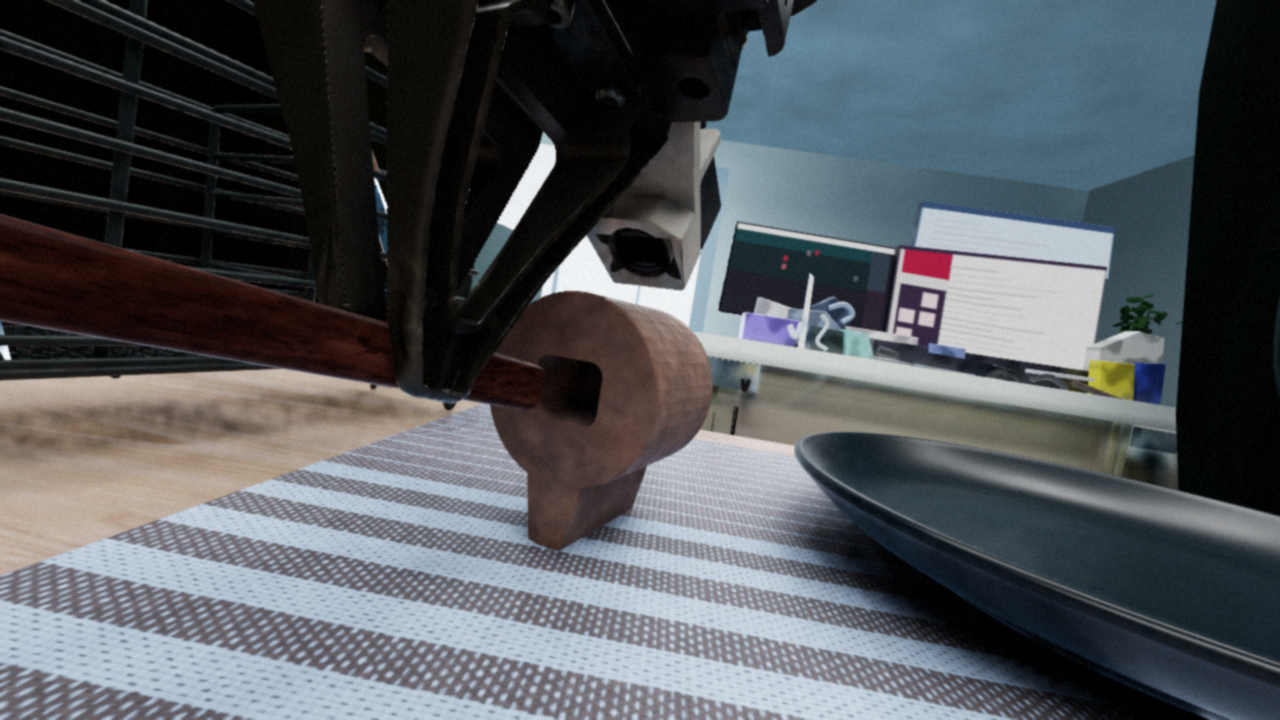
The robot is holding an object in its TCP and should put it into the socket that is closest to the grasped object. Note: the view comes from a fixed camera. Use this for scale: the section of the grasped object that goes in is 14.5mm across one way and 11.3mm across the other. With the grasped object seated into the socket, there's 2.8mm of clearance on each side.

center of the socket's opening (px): (565, 390)
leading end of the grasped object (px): (522, 385)
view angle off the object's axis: 36 deg

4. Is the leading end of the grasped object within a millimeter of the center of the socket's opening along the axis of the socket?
no
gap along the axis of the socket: 10 mm
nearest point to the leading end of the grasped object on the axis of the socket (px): (542, 392)
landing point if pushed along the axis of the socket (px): (546, 383)
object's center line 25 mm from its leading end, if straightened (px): (446, 389)

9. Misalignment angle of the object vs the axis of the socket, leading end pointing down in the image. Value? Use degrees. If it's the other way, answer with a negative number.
9

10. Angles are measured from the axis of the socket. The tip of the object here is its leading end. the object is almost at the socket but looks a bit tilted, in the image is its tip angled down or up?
its tip is angled down.

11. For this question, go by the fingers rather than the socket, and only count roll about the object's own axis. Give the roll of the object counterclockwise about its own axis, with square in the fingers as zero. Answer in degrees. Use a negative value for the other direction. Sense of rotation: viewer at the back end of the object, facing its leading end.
0

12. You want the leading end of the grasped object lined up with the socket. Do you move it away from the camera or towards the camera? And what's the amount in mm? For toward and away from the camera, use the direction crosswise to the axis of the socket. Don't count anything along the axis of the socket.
6 mm towards

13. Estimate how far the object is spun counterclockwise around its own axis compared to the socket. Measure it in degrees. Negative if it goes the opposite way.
1

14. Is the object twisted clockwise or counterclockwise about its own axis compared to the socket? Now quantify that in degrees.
1 deg counterclockwise

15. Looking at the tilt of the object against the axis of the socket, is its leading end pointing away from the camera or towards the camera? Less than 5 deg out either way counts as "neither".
neither
